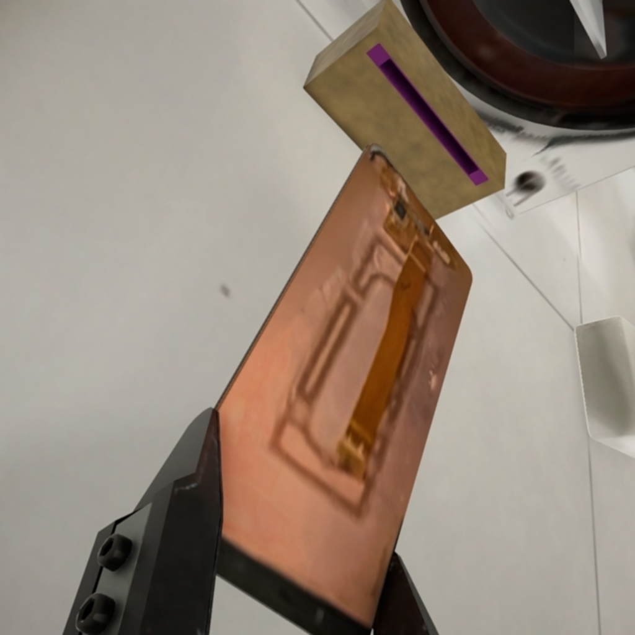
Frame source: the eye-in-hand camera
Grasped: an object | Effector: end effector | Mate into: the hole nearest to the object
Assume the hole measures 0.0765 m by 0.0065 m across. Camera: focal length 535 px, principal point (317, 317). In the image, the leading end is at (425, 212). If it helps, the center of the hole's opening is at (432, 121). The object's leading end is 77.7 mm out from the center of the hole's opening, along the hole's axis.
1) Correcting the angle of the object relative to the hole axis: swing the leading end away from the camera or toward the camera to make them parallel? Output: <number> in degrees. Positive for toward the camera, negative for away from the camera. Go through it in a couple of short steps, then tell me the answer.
If it were straight, the object would be seen about 44° from end-on
It's seen about 40° from end-on
Its back end leans 44 - 40 = 4° toward the camera, so its leading end points away from the camera
So: 4

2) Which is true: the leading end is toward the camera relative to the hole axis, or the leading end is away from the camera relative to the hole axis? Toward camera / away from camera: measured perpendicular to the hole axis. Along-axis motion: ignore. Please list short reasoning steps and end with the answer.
Leading end at (425, 212), hole at (432, 121)
Gap along the axis ≈ 77.7 mm
Pushed straight in, it lands at (444, 97)
Its miss has a component of 24.9 px toward the camera
Scale that way ≈ 1.85 px/mm
Offset = 24.9 / 1.85 = 13.5 mm
So: toward

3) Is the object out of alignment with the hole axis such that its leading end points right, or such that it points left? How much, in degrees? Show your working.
Leading end at (425, 212)
50 mm back along its center line: (389, 301)
If it were straight, that would be at (408, 313)
The difference has a component of 21.3 px left
At about 2.94 px/mm, that's 21.3 / 2.94 = 7.2 mm
Its back end leans asin(7.2 / 50) = 8° that way, so its leading end points right
So: right, 8 degrees

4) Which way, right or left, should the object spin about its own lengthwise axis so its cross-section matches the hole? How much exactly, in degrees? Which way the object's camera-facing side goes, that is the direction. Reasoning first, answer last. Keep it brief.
Across its leading end, its midline runs from (375, 143) to (469, 272)
Matched to the hole, that would run from (373, 144) to (470, 271)
So it's rolled about 1° right
So: left, 1 degree

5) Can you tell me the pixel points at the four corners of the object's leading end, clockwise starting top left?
(372, 145), (378, 141), (472, 271), (466, 273)

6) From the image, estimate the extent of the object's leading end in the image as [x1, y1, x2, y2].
[372, 141, 472, 273]

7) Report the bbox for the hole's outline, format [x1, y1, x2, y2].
[378, 58, 479, 174]

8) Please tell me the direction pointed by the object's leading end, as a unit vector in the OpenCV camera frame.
[0.37, -0.73, 0.58]

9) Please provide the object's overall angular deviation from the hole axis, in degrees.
10 degrees
